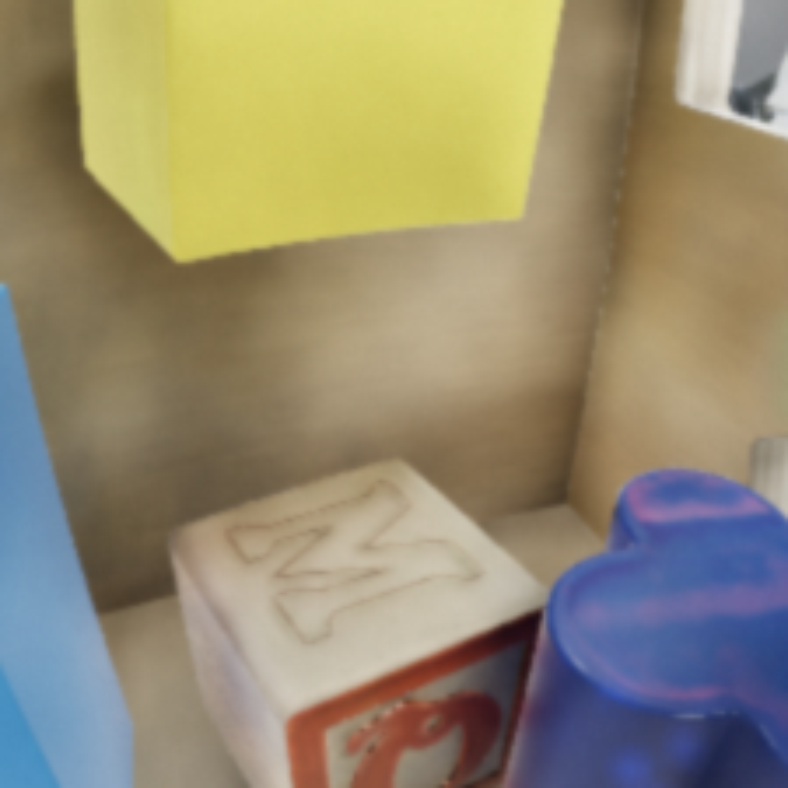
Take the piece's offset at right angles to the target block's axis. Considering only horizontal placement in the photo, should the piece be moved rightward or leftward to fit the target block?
It should be moved rightward.
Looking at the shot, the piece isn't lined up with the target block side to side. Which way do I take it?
Right
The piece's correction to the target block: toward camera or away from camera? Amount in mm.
Toward camera, 11.7 mm.
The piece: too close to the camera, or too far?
Too far
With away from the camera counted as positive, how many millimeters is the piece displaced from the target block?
11.7 mm
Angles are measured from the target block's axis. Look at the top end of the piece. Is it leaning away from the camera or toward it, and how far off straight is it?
Toward the camera, 5 degrees
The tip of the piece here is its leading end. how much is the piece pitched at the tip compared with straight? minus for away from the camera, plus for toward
-5°
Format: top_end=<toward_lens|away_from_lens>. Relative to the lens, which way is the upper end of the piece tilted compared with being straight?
top_end=toward_lens
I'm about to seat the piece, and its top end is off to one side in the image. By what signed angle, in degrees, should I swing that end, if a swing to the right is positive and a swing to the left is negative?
-4°
